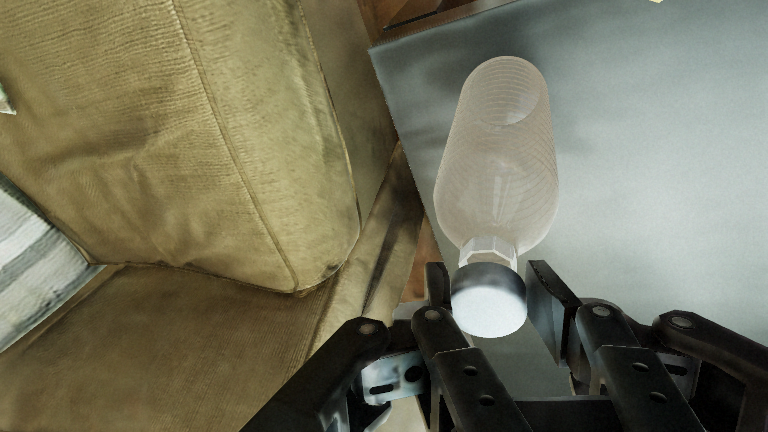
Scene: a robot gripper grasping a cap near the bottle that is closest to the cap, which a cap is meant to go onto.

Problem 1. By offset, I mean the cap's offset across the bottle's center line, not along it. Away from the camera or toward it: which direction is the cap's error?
Toward the camera.
